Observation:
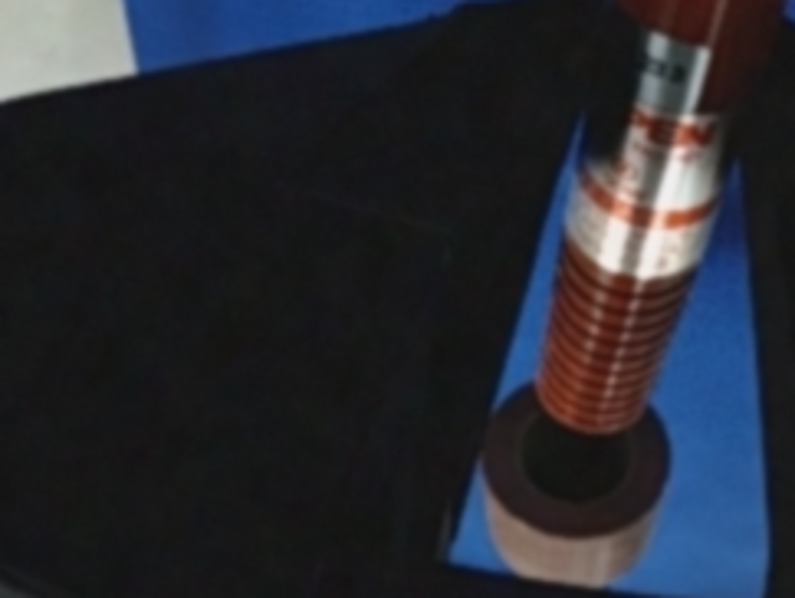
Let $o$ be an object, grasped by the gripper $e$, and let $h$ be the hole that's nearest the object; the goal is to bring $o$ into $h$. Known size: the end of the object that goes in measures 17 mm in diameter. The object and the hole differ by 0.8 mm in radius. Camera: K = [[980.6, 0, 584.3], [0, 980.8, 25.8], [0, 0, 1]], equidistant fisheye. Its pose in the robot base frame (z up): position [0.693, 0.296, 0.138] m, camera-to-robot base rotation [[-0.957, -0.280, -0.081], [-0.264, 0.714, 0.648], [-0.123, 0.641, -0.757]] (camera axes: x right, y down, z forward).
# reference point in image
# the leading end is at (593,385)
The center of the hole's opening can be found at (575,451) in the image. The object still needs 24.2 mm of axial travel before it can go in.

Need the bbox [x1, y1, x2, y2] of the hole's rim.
[520, 404, 631, 501]
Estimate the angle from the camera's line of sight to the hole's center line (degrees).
25°
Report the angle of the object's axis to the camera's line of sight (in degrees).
31°
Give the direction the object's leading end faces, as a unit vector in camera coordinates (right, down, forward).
[-0.13, 0.77, 0.62]
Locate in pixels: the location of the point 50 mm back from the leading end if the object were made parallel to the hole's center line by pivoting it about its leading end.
(612,163)
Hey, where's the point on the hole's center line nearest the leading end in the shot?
(580,384)
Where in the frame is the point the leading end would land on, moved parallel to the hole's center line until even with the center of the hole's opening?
(587,452)
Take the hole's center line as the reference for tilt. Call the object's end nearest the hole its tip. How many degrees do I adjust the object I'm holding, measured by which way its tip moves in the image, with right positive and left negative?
5°
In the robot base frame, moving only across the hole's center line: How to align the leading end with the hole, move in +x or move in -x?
+x
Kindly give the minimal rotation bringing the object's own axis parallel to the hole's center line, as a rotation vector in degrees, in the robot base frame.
[-2, -1, 5]
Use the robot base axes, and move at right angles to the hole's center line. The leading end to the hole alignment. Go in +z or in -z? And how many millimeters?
0 mm
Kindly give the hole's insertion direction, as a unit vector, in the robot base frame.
[-0.23, 0.97, 0.00]
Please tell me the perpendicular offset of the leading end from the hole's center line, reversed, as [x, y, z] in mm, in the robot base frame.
[1.8, 0.4, 0.0]
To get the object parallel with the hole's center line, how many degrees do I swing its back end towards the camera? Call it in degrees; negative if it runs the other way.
2
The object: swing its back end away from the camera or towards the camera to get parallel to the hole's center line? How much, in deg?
Towards, 2°
